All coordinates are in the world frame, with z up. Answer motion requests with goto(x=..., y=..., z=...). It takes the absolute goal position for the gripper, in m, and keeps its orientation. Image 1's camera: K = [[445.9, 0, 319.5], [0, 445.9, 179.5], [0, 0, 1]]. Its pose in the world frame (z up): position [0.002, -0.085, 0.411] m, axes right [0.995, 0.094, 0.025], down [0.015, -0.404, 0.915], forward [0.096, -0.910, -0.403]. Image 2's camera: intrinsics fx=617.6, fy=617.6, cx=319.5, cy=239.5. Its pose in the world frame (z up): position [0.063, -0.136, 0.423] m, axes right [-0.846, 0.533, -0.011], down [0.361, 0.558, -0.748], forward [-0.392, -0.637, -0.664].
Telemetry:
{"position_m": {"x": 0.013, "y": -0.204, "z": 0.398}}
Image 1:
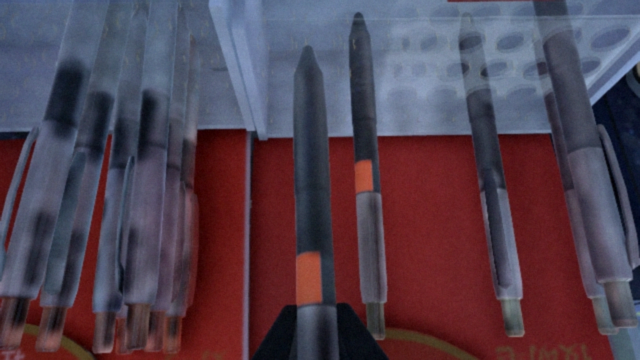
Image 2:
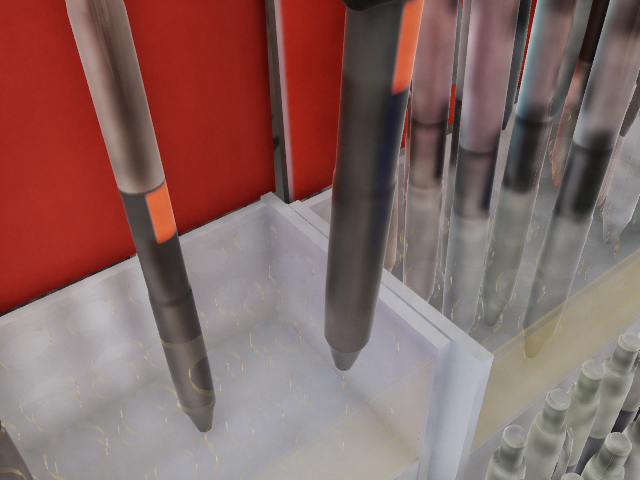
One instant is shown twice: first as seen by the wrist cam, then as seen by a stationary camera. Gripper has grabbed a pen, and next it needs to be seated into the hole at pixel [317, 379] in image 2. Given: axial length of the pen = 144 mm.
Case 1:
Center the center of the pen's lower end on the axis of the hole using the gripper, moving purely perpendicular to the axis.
goto(x=0.019, y=-0.206, z=0.398)
